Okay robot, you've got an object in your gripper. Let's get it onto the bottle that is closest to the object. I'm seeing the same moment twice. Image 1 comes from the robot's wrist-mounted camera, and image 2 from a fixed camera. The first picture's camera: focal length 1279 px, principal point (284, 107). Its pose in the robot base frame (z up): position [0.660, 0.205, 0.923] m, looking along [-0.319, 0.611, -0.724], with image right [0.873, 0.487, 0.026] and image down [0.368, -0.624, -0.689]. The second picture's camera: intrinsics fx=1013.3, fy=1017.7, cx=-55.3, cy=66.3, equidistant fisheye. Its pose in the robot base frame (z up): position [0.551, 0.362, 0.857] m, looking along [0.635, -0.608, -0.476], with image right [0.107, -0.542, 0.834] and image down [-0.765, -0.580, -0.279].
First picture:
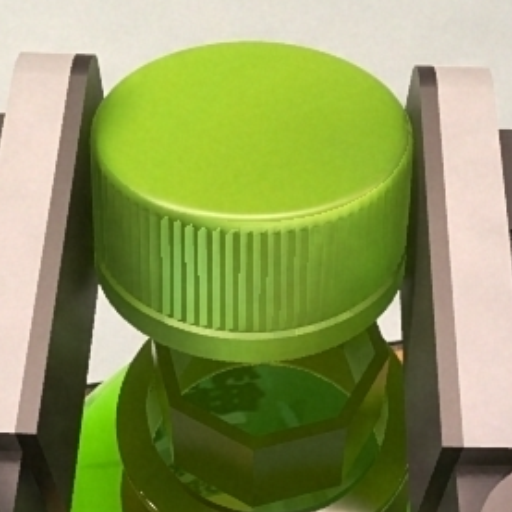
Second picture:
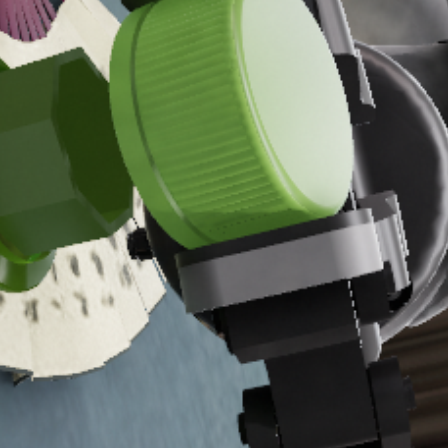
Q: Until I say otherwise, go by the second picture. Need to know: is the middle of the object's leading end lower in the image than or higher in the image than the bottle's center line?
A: Lower
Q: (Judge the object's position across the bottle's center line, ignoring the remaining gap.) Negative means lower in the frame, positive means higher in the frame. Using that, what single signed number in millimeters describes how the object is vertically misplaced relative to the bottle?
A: -1.7 mm
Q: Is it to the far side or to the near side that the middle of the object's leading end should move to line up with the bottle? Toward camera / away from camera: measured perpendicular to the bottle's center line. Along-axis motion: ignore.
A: Far side
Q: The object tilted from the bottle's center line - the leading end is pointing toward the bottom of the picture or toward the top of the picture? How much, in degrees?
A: Down, 2 degrees
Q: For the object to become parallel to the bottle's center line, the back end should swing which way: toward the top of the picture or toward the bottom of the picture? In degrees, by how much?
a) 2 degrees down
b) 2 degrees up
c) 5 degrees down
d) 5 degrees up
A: a
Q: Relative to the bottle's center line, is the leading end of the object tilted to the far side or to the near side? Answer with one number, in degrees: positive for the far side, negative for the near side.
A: 12
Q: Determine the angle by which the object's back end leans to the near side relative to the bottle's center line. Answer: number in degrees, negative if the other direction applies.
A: 12
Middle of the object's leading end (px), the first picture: (250, 251)
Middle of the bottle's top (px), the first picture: (269, 341)
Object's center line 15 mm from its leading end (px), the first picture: (252, 126)
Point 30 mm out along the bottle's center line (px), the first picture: (275, 148)
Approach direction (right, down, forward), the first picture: [-0.03, 0.69, 0.72]
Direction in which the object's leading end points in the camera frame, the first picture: [-0.02, 0.83, 0.56]
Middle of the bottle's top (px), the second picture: (96, 138)
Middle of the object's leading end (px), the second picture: (183, 128)
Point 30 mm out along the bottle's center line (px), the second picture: (325, 71)
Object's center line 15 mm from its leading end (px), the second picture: (295, 91)
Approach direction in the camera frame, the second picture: [-0.83, 0.28, 0.48]
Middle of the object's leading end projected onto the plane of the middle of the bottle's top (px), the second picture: (92, 153)
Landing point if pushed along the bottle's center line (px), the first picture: (249, 322)
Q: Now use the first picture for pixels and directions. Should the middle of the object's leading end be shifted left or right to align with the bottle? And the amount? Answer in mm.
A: Right, 2.1 mm
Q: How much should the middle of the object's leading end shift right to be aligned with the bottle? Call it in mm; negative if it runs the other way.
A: 2.1
